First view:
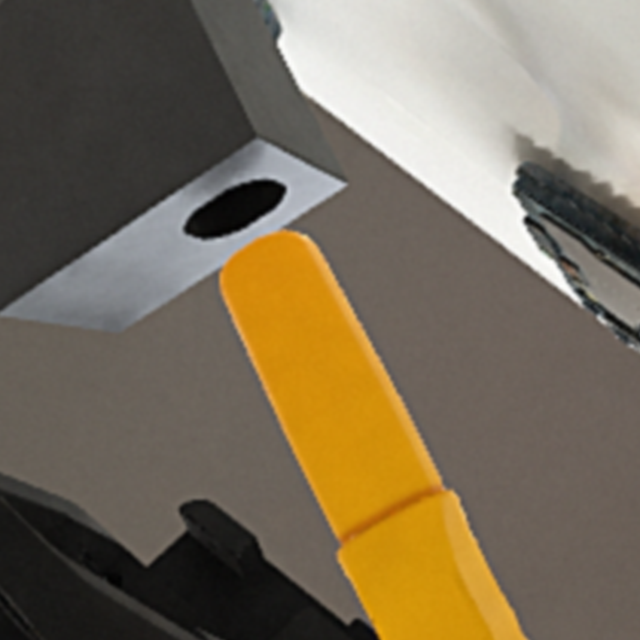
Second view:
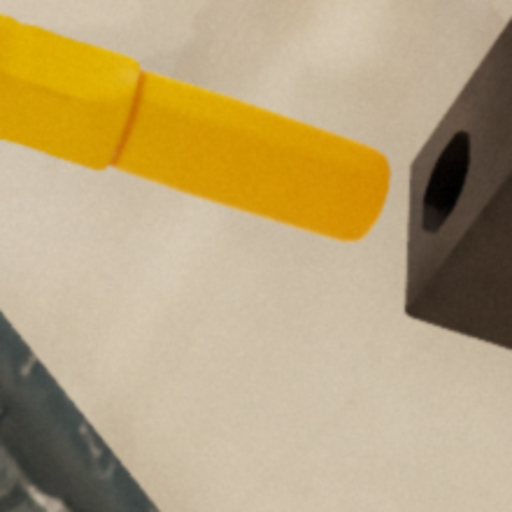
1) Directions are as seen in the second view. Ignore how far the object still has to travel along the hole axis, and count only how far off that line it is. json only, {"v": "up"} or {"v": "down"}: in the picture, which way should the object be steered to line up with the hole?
{"v": "up"}
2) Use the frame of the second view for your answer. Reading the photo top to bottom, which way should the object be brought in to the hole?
Toward the top
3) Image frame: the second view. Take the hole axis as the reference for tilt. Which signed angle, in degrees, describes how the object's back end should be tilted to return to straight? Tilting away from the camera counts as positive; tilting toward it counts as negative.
-1.6°
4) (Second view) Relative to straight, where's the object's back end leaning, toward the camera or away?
It's leaning away from the camera.
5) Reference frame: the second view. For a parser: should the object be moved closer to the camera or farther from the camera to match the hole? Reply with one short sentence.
It should be moved farther from the camera.
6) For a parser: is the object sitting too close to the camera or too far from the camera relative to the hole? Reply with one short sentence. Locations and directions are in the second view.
It is too close to the camera.
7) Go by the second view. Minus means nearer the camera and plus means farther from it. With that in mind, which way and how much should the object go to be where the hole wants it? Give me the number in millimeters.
+1.6 mm
